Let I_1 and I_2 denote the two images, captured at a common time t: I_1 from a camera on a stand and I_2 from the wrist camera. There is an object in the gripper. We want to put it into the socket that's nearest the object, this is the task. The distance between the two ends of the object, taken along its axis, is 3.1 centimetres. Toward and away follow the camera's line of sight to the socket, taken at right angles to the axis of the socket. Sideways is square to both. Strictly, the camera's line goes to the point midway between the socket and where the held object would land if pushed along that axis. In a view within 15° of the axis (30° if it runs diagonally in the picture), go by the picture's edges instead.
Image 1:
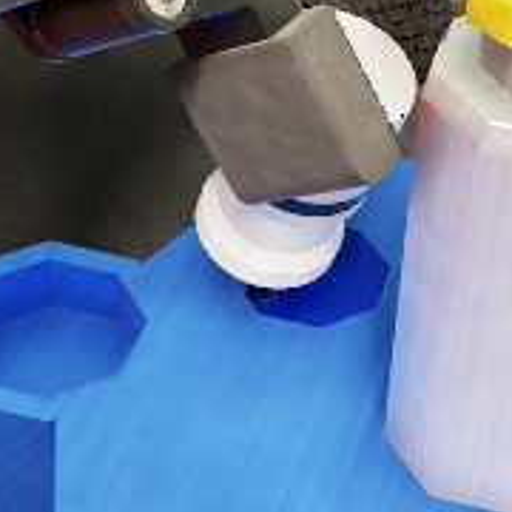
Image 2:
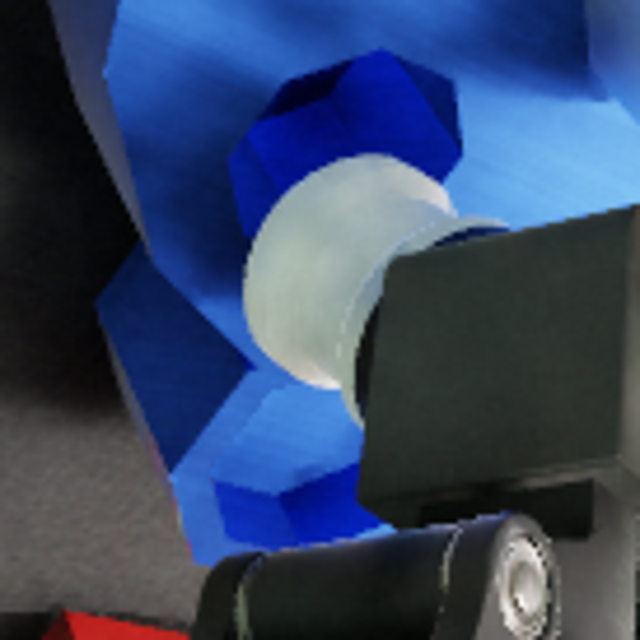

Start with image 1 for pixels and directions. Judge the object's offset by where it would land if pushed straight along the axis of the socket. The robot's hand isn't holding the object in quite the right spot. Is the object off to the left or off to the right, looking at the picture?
It's off to the left.
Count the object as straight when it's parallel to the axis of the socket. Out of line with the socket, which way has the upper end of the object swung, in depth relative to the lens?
Toward the lens
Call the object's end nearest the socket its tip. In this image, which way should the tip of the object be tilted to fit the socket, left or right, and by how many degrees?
Right, 15 degrees
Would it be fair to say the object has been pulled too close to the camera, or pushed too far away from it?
pushed
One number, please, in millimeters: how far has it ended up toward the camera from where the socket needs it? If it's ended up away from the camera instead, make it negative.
-1 mm
